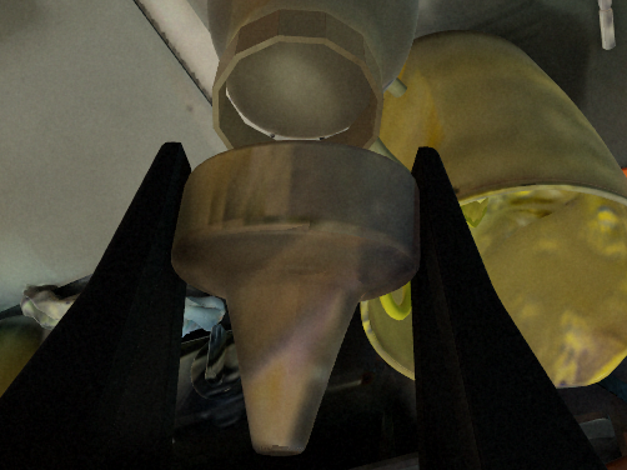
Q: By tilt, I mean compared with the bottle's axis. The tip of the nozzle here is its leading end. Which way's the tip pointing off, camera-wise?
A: Toward the camera.
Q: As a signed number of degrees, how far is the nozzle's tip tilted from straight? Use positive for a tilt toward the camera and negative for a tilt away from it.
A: +23°
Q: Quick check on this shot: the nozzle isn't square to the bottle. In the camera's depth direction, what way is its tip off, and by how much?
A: Toward the camera, 23°
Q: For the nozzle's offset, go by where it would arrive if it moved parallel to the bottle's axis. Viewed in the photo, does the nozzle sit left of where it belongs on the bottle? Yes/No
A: No
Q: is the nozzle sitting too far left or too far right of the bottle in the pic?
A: too far right
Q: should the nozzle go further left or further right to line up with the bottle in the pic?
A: further left
